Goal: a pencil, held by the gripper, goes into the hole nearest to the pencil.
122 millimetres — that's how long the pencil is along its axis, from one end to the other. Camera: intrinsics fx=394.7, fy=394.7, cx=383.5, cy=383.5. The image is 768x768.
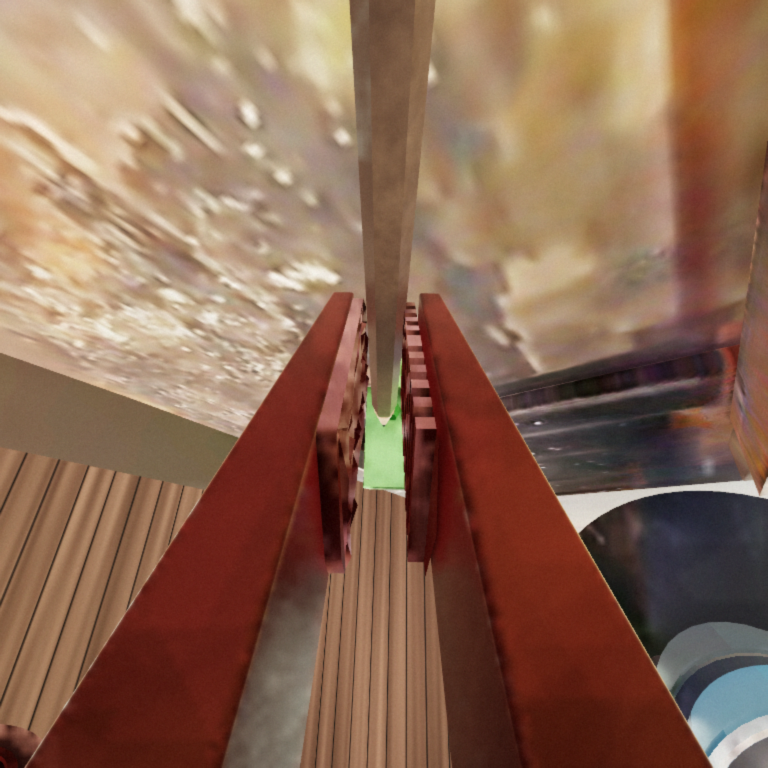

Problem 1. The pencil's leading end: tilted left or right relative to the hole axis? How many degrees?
left, 1°
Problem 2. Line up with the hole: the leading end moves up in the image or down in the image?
up
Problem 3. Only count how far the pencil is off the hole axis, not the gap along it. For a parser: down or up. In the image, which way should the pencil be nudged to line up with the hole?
up
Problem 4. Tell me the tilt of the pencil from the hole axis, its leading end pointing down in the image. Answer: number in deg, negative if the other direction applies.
9
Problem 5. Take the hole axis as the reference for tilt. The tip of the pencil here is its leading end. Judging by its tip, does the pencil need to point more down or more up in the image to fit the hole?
up
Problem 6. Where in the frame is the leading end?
(383, 426)
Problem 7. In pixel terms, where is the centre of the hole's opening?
(389, 409)
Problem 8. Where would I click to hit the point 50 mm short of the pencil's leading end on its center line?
(385, 352)
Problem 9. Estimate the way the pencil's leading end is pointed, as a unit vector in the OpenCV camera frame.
[-0.01, 0.42, 0.91]
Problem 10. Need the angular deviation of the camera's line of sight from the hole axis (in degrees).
12°
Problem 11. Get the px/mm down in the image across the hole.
2.9
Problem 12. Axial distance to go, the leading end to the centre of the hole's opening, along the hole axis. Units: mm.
Can't tell exactly from nearly end-on: roughly 0 to 3 mm. A side view would settle it.
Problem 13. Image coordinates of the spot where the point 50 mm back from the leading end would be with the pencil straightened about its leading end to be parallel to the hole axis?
(380, 387)
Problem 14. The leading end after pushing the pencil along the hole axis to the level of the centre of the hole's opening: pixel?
(383, 426)
